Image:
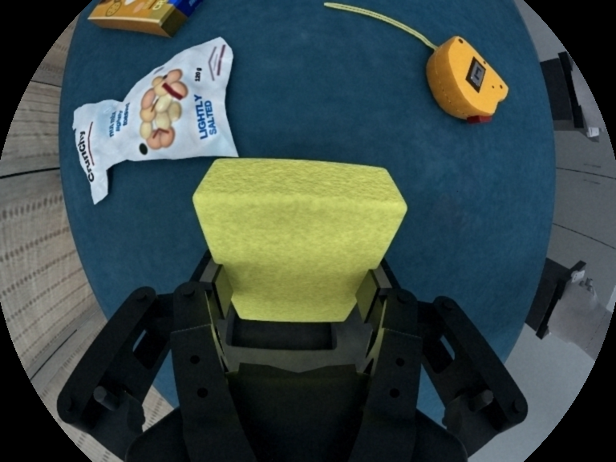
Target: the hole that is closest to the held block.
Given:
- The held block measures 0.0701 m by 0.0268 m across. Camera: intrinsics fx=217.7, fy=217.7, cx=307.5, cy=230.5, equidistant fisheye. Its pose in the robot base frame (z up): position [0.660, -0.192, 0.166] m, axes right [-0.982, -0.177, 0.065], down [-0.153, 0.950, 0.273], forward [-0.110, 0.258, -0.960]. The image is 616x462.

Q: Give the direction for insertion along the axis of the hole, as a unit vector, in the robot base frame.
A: [-0.10, 0.84, -0.54]

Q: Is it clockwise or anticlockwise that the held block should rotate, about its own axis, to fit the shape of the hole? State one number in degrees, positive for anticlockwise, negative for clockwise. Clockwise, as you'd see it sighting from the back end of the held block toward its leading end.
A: 0

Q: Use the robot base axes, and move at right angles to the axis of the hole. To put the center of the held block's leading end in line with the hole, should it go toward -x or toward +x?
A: +x

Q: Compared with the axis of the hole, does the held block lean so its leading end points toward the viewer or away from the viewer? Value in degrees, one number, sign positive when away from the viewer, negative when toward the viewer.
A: -2

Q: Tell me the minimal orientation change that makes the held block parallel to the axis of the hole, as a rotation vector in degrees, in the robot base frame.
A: [-2, 0, 0]

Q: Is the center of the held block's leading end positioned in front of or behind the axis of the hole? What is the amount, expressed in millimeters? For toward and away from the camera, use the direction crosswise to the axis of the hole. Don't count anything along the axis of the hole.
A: 14.9 mm behind

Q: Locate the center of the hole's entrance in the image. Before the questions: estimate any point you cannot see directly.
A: (281,327)

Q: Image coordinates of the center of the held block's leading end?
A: (292,304)

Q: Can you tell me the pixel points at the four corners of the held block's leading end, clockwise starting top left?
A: (244,285), (341,288), (345,322), (239,319)

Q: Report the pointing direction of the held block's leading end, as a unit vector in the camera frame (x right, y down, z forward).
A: [-0.09, 0.69, 0.71]

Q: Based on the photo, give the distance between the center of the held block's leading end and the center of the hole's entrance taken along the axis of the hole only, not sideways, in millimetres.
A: 6.7

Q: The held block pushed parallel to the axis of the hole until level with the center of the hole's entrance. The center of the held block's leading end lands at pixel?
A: (292,308)

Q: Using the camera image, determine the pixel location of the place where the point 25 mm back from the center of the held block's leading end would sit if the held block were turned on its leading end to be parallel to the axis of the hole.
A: (294,288)
